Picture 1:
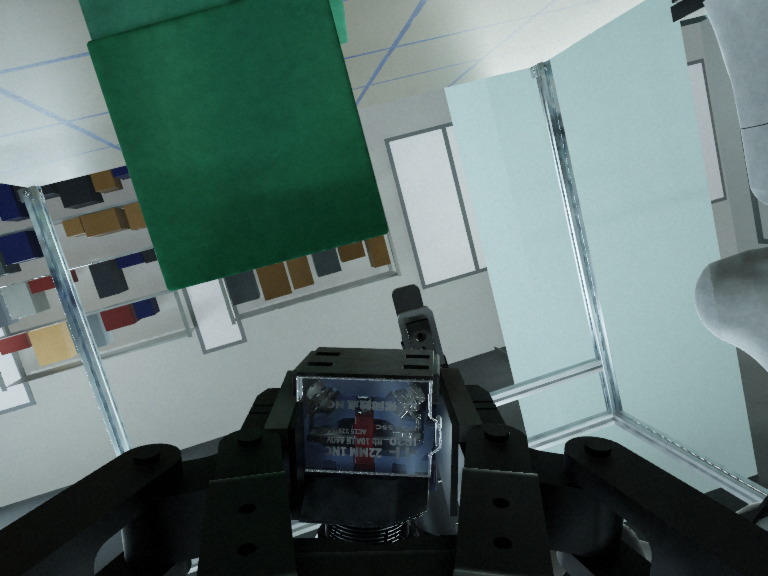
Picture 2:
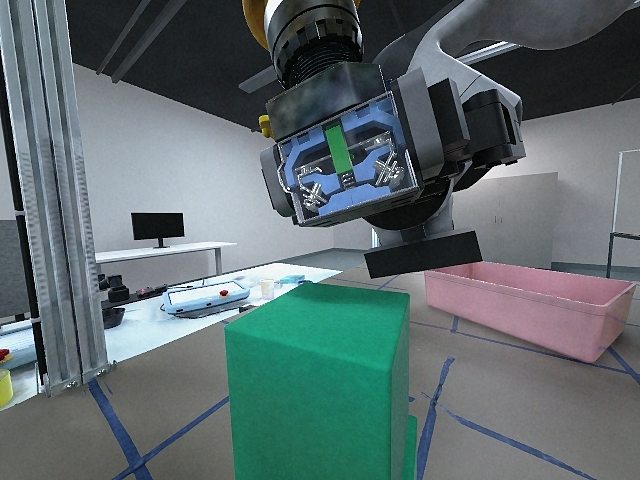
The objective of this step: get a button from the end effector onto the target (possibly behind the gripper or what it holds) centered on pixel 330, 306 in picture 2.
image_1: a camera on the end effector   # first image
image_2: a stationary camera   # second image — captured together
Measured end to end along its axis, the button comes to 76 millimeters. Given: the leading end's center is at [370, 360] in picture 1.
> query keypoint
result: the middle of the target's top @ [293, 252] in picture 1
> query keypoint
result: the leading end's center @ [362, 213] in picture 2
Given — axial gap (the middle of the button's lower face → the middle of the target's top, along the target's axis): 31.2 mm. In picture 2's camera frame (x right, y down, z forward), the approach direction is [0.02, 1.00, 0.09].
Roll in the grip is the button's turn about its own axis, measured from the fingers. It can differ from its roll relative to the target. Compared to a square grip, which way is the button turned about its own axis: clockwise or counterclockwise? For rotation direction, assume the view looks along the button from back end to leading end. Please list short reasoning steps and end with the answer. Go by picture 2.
Across its leading end, its midline runs from [311, 228] to [421, 195]
Square in the fingers, that would run from [314, 228] to [422, 194]
So it's rolled about 7° counterclockwise
Answer: Counterclockwise

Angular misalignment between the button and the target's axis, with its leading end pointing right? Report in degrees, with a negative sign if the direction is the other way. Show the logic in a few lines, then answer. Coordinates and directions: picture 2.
Leading end at [362, 213]
50 mm back along its center line: [321, 62]
If it were straight, that would be at [360, 39]
The difference has a component of 39.8 px left
At about 3.32 px/mm, that's 39.8 / 3.32 = 12.0 mm
Its back end leans asin(12.0 / 50) = 14° that way, so its leading end points right
Answer: 14

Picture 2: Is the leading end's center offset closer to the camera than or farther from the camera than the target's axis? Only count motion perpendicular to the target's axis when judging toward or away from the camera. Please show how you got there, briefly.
Picture 2: leading end at [362, 213], target at [330, 306]
Picture 1: leading end at [370, 360], target at [293, 252]
Let g be the gap along the axis, d the offset away from picture 2's camera, and s the offset to the right in picture 2
s ≈ 10.7 mm
In picture 2 it looks 27.5 mm out along the axis: 0.93 g + 0.37 d - 0.03 s = 27.5
In picture 1 it looks 10.8 mm across the axis (right is positive): -0.47 d + 0.88 s = 10.8
Solving: g = 31.1 mm, d = -2.9 mm
Answer: Closer

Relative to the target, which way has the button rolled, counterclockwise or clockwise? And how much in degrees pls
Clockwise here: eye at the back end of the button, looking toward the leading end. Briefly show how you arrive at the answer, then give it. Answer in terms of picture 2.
Across its leading end, its midline runs from [311, 228] to [421, 195]
Matched to the target, that would run from [313, 228] to [422, 194]
So it's rolled about 7° counterclockwise
Answer: Counterclockwise, 7°

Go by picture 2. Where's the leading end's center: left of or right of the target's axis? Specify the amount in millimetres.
Right, 10.7 mm

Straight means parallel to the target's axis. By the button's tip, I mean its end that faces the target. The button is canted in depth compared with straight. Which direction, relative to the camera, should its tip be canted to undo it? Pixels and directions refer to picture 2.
Away from the camera

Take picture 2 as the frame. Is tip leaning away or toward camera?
toward
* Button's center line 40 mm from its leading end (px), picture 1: [369, 509]
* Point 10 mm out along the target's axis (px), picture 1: [305, 291]
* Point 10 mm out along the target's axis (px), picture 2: [329, 277]
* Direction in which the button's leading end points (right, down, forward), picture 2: [0.25, 0.97, -0.04]
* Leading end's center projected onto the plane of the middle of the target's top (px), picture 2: [362, 310]
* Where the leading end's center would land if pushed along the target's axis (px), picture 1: [336, 241]
